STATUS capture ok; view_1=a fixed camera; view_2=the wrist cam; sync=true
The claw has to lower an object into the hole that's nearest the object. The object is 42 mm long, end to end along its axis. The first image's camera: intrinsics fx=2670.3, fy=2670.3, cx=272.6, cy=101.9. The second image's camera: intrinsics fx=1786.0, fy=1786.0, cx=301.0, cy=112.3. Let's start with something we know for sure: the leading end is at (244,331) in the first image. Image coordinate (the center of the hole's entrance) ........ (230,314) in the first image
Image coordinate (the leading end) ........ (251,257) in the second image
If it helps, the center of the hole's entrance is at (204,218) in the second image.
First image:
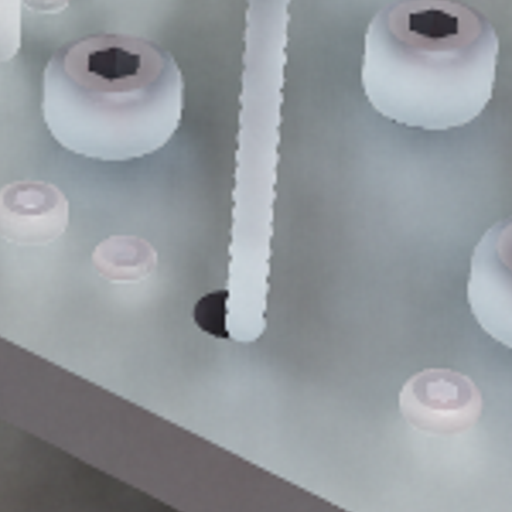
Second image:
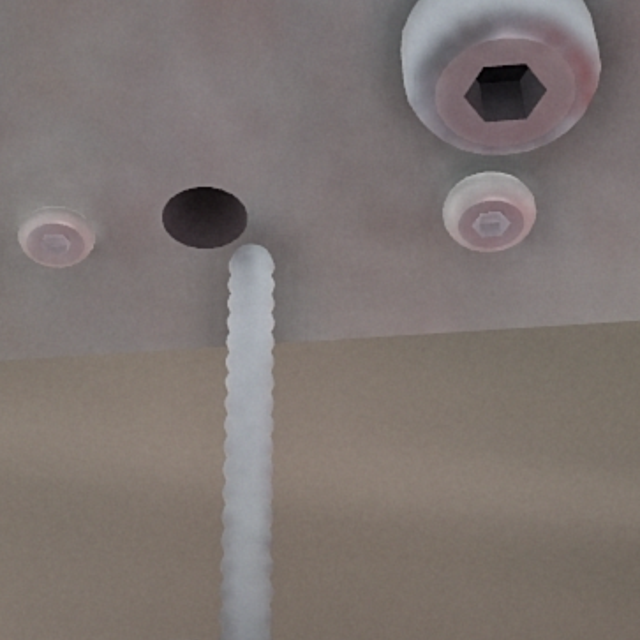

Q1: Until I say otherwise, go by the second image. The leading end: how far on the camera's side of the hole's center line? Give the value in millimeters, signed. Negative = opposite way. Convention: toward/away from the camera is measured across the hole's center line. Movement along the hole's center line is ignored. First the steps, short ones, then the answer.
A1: The second image: leading end at (251,257), hole at (204,218)
The first image: leading end at (244,331), hole at (230,314)
Let g be the gap along the axis, d the offset away from the second image's camera, and s the offset to the right in the second image
s ≈ 3.4 mm
In the second image it looks 2.7 mm out along the axis: 0.69 g + 0.72 d - 0.01 s = 2.7
In the first image it looks -1.3 mm out along the axis: 0.76 g - 0.51 d - 0.4 s = -1.3
Solving: g = 1.6 mm, d = 2.3 mm
Answer: -2.3

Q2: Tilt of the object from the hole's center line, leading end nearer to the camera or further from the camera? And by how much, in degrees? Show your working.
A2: Leading end at (251,257)
30 mm back along its center line: (246,610)
If it were straight, that would be at (249,616)
The difference has a component of 5.5 px nearer to the camera
At about 9.76 px/mm, that's 5.5 / 9.76 = 0.6 mm
Its rear end leans asin(0.6 / 30) = 1° that way, so its leading end points further from the camera
Answer: 1 degree further

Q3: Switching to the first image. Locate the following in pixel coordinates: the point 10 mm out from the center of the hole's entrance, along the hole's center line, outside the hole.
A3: (235,220)

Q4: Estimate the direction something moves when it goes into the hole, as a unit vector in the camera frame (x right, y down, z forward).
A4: [-0.06, 0.81, 0.58]

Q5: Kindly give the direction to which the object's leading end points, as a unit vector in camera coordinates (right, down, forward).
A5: [-0.06, 0.82, 0.57]

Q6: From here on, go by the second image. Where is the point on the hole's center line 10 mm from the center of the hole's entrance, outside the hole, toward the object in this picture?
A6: (201,320)

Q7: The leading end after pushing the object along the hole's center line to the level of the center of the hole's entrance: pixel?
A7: (251,241)

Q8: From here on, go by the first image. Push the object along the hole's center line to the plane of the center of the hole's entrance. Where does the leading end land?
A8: (243,346)

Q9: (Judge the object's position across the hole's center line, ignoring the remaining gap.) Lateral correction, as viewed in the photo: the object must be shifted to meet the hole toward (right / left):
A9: Left

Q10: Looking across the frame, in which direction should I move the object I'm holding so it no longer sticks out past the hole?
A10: To the left.
